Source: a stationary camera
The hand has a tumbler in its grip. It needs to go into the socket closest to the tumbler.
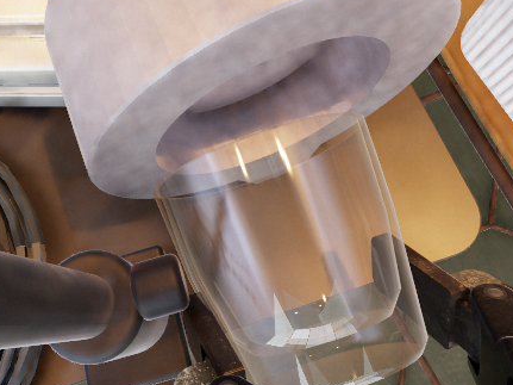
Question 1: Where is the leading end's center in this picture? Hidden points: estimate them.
(257, 161)

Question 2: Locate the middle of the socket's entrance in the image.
(271, 116)

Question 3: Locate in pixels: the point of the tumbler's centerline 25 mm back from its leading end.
(282, 229)

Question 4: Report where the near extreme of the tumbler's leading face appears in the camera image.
(241, 138)

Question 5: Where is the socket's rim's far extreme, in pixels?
(283, 148)

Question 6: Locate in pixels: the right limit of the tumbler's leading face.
(364, 121)

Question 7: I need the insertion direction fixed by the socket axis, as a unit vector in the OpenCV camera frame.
[-0.35, -0.86, 0.36]

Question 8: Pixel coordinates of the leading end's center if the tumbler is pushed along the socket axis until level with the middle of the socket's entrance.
(251, 147)

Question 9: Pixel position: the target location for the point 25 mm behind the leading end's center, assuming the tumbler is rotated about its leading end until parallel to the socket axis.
(287, 226)

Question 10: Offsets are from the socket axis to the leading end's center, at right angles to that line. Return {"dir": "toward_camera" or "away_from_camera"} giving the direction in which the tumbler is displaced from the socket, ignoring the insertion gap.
{"dir": "away_from_camera"}

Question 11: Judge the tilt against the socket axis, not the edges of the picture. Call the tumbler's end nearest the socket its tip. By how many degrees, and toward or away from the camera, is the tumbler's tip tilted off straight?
4 degrees, toward the camera.

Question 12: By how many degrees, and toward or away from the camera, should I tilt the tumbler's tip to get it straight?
4 degrees, away from the camera.

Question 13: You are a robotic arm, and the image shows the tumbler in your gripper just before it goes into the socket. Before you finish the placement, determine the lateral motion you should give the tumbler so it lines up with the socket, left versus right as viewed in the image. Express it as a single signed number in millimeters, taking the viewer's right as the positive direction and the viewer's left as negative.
+11 mm

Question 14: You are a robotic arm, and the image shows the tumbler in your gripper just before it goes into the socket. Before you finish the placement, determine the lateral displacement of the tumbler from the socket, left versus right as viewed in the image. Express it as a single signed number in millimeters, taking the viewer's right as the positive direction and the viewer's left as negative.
-11 mm
